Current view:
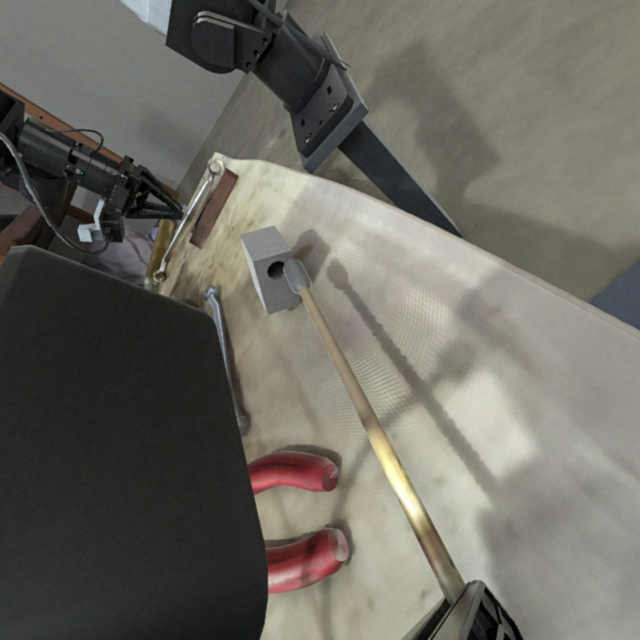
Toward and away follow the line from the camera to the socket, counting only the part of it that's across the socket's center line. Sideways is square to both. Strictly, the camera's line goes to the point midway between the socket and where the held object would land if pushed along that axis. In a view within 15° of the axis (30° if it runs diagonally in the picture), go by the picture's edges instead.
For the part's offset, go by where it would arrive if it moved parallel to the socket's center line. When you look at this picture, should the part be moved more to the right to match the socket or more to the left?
left
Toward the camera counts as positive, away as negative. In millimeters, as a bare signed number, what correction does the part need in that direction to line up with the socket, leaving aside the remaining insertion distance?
-3
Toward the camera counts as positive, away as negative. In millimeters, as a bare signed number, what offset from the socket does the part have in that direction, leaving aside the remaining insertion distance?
3
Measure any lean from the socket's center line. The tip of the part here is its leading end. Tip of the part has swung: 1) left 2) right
2
